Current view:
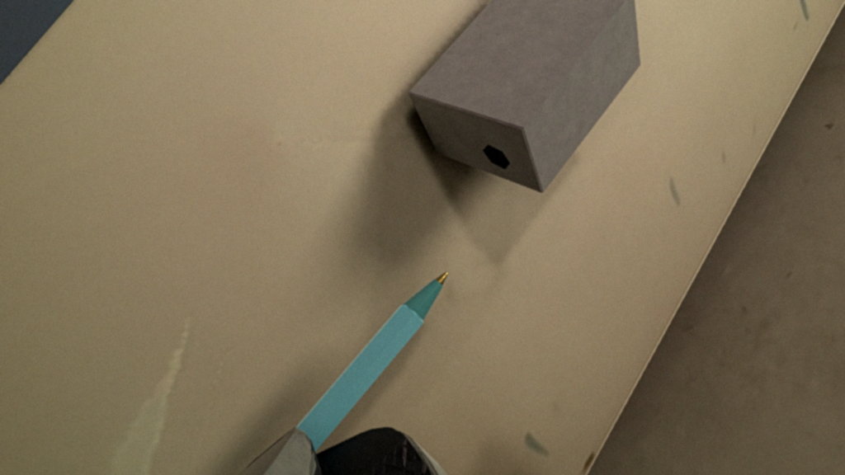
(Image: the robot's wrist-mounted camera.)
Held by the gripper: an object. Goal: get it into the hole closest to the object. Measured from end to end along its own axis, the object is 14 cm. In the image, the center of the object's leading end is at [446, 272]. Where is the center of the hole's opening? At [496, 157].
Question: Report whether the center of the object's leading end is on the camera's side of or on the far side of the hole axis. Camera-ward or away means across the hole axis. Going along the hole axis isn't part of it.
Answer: Far side

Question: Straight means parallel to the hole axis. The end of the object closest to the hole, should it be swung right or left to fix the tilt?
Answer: It should be swung left.

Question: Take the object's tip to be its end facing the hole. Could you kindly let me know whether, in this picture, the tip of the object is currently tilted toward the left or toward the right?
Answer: The tip is tilted toward the right.

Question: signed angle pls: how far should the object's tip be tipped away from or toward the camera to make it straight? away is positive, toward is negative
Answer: +2.8°

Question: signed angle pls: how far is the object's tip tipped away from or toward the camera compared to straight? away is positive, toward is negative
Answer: -2.8°

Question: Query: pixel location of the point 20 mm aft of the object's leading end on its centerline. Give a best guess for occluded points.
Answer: [396, 332]

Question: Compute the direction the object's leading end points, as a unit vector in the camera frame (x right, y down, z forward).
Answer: [0.64, -0.73, 0.23]

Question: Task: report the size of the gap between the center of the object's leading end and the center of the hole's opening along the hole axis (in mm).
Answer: 32.4
